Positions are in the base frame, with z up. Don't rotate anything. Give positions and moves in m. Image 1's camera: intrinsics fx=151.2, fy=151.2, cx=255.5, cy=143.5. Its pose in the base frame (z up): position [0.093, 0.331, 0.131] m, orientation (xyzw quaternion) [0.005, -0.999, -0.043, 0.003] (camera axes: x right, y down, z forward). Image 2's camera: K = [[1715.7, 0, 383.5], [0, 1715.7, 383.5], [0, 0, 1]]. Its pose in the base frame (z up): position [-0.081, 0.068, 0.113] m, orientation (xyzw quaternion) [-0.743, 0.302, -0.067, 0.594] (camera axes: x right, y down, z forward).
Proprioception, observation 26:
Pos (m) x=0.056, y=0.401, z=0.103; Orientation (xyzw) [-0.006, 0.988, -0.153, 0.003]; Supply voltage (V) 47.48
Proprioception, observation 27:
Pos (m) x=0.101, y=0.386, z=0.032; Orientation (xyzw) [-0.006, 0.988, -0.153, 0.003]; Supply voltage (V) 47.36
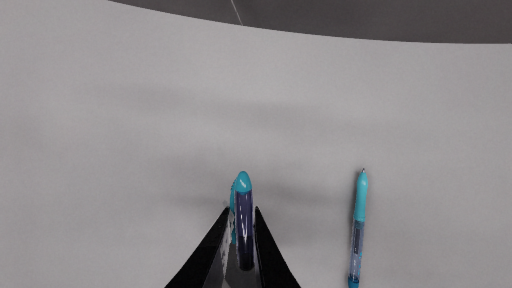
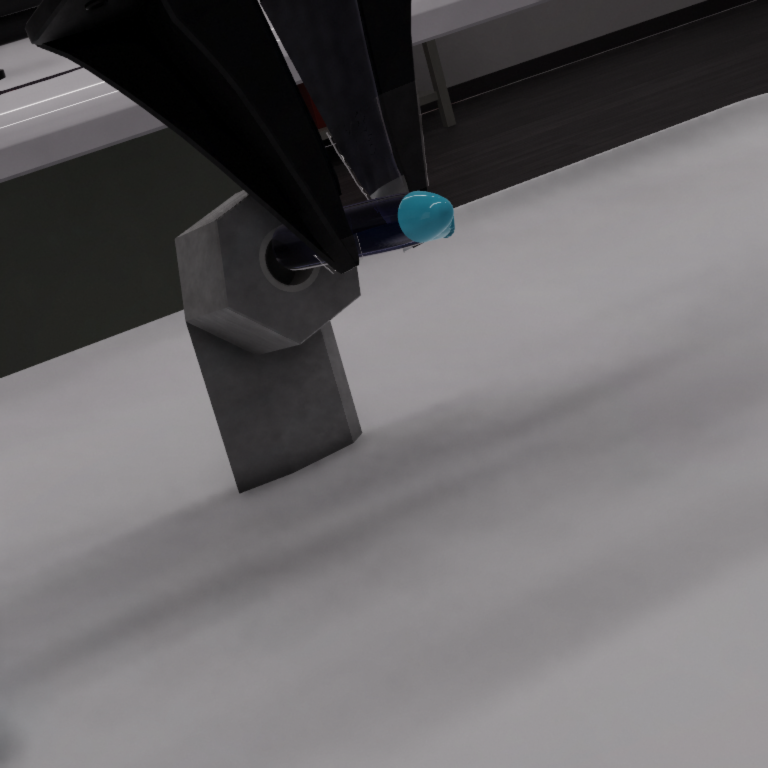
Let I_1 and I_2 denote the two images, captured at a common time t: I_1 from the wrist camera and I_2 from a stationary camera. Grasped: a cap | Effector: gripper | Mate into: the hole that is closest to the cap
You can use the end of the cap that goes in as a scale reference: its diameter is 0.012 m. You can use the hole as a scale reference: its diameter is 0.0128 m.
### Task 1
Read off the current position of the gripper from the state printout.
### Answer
x=0.101, y=0.386, z=0.032
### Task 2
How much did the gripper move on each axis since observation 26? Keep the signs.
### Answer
x=0.045, y=-0.015, z=-0.071
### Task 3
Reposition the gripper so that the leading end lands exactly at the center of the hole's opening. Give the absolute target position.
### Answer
x=0.101, y=0.389, z=0.029
